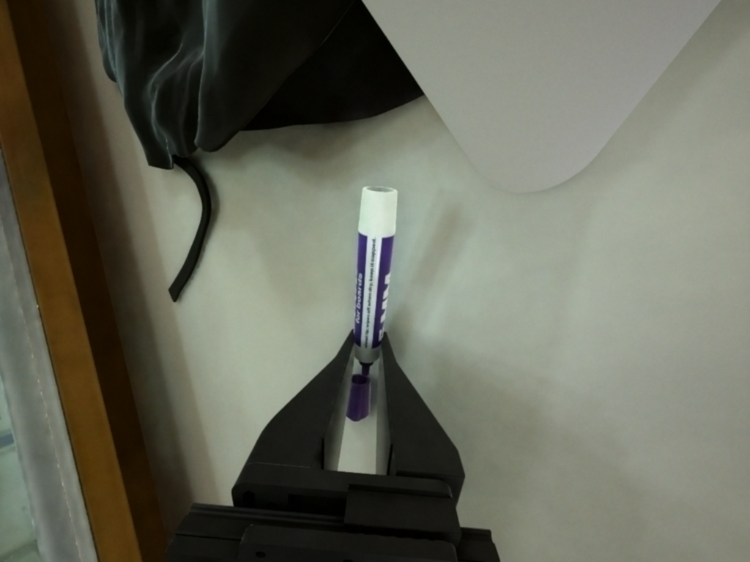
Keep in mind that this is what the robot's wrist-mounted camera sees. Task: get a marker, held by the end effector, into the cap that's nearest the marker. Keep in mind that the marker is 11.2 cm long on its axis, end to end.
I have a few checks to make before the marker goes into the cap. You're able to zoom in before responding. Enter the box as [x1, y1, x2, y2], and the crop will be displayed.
[310, 310, 410, 410]
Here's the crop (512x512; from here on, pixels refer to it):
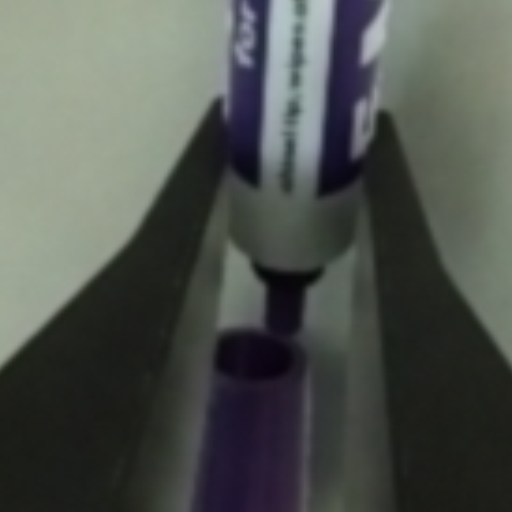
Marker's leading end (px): (282, 331)
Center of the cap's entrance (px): (251, 356)
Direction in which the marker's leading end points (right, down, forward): [-0.07, 0.87, 0.49]
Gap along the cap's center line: 7.4 mm
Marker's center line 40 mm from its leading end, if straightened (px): (312, 20)
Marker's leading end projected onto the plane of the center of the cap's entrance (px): (277, 385)
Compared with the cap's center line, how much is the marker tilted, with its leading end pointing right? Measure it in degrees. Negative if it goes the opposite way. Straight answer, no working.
1
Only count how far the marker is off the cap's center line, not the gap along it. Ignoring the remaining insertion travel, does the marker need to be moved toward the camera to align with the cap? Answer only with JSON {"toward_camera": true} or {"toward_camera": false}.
{"toward_camera": false}
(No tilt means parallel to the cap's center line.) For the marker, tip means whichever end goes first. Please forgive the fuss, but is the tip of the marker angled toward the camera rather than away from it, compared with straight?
No
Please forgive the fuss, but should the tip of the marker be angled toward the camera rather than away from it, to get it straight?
Yes
